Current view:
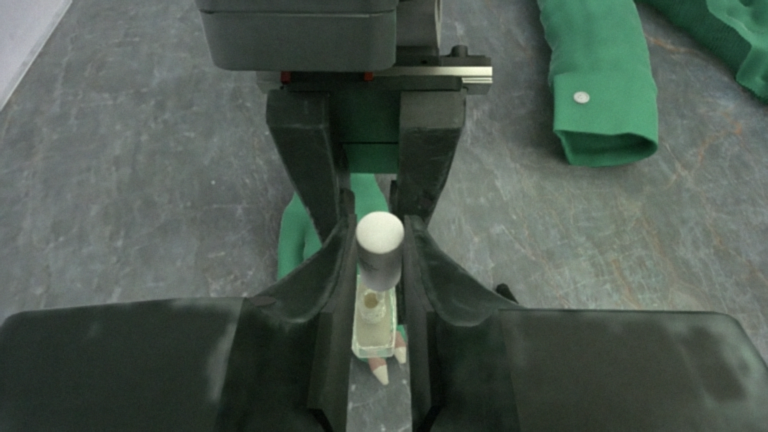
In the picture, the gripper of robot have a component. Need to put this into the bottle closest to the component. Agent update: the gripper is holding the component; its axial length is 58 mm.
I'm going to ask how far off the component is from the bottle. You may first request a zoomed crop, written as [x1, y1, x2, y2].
[330, 260, 430, 360]
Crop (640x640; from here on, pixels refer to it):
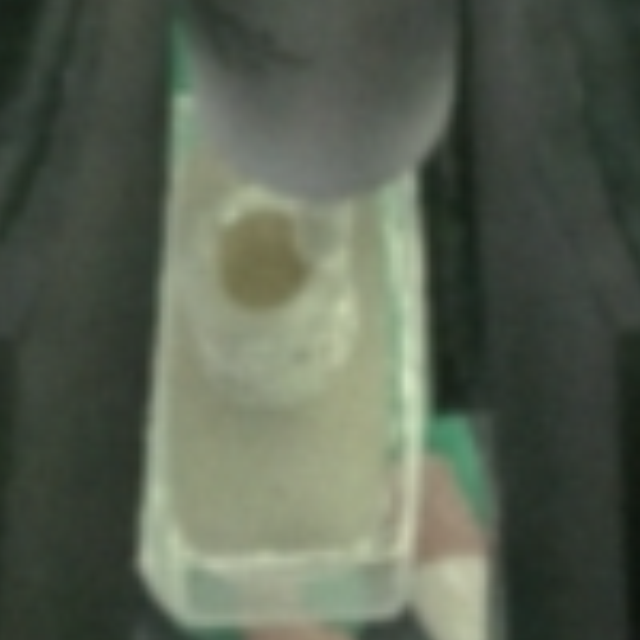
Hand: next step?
Tilt the component's top 3 deg nearer to the camera, pivoting on its lower end. Shift the component 4 mm to the left. Then guide it straight in.
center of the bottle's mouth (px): (263,258)
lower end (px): (323,248)
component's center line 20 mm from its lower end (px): (322,127)
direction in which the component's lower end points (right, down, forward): [0.00, 0.53, 0.85]
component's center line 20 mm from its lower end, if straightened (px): (316,143)
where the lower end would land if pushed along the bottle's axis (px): (324,258)
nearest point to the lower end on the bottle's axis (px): (261,248)
